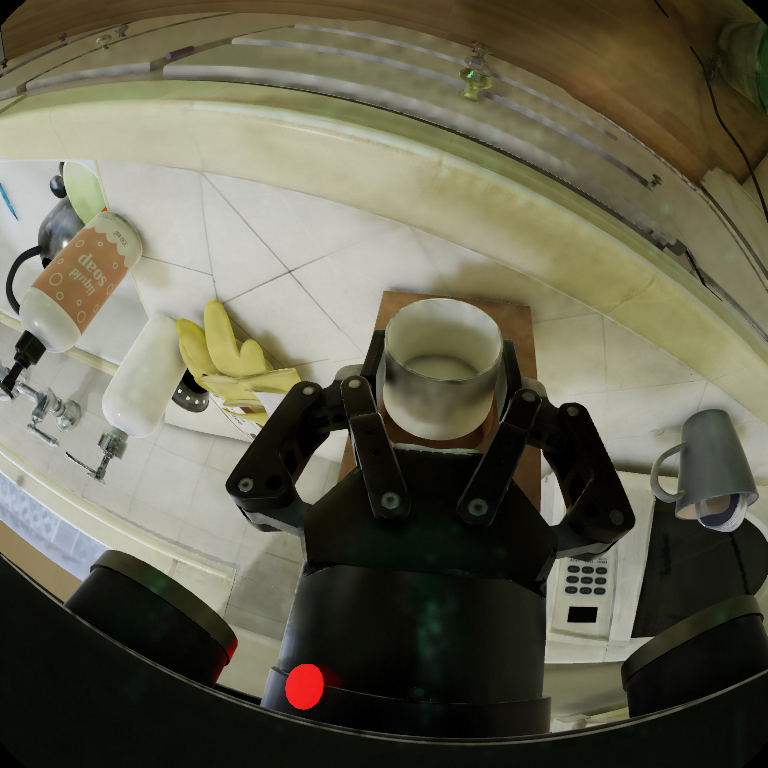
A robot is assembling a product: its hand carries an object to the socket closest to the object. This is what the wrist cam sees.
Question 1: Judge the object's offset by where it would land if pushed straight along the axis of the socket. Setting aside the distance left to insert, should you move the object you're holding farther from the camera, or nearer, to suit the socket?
Nearer
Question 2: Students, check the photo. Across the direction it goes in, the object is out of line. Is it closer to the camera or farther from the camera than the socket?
Farther
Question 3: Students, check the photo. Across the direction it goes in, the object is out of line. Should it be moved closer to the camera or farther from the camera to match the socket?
Closer
